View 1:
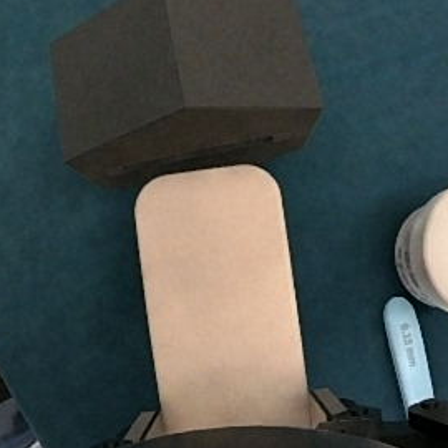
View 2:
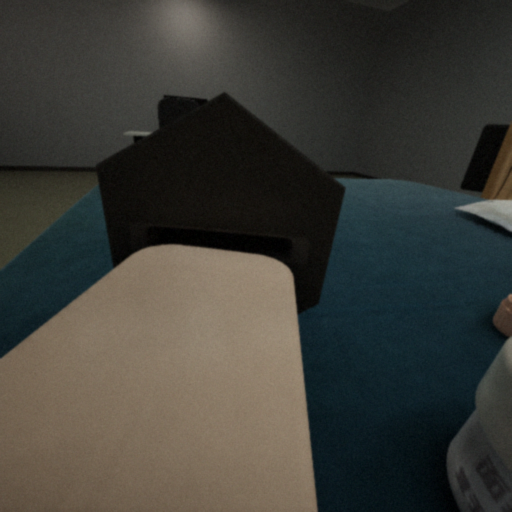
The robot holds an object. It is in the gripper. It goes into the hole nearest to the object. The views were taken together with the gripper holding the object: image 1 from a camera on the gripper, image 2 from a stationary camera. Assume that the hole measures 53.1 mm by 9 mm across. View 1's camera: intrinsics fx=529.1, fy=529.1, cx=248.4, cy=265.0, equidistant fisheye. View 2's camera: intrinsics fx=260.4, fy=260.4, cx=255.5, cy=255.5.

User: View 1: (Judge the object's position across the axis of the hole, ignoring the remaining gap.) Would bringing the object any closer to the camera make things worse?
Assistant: No

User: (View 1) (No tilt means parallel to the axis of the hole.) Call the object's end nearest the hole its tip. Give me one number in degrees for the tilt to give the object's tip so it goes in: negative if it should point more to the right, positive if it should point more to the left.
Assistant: +4.1°
